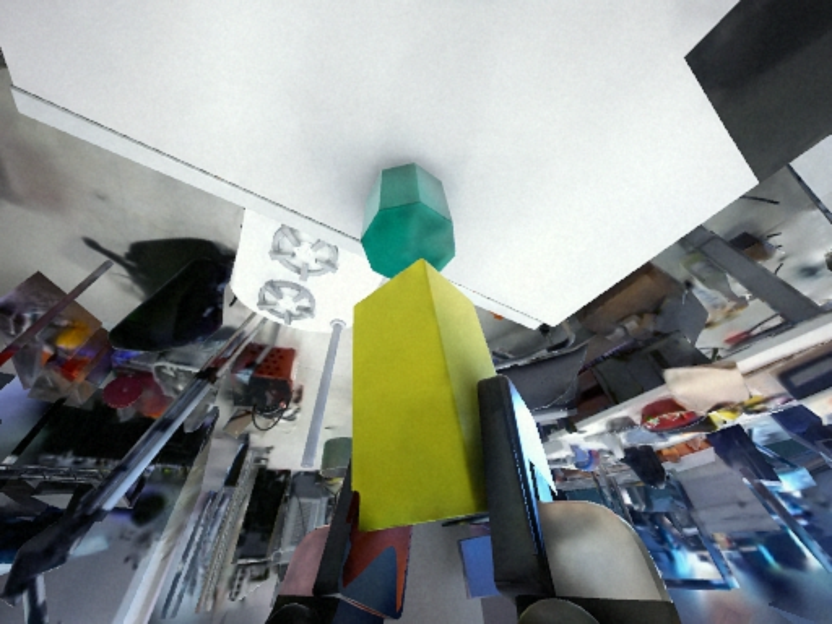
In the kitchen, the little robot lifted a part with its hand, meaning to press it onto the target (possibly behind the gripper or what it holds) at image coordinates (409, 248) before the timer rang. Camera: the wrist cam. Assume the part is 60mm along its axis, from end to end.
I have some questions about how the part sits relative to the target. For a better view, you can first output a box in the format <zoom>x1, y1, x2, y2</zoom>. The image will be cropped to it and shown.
<zoom>140, 160, 600, 620</zoom>
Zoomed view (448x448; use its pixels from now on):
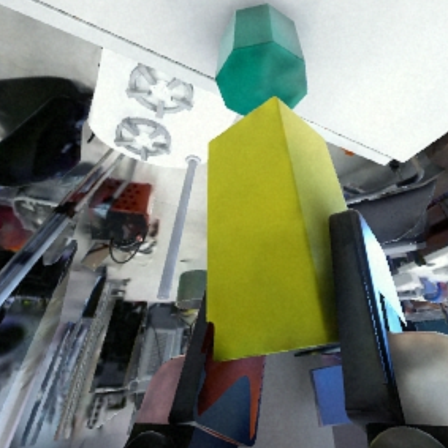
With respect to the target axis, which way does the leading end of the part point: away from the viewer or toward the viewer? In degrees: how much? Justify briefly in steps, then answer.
If it were straight, the part would be seen about 45° from end-on
It's seen about 51° from end-on
Its back end leans 51 - 45 = 6° away from the viewer, so its leading end points toward the viewer
Answer: 6° toward
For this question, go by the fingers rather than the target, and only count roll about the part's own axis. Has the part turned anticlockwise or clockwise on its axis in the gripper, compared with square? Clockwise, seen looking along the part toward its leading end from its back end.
anticlockwise
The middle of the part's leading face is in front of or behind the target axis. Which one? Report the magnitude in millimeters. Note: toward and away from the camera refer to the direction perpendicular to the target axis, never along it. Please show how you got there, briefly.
Leading end at x=267, y=139, target at x=263, y=86
Gap along the axis ≈ 29.6 mm
Pushed straight on, it lands at x=264, y=90
Its miss has a component of 3.5 px away from the viewer
Scale that way ≈ 1.98 px/mm
Offset = 3.5 / 1.98 = 1.8 mm
Answer: 1.8 mm behind
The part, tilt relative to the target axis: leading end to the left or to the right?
left
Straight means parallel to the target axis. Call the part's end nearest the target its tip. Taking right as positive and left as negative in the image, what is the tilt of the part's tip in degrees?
-4°
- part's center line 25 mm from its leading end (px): x=278, y=204
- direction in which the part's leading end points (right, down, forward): [-0.13, -0.79, 0.60]
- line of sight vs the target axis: 35°
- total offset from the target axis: 1.8 mm
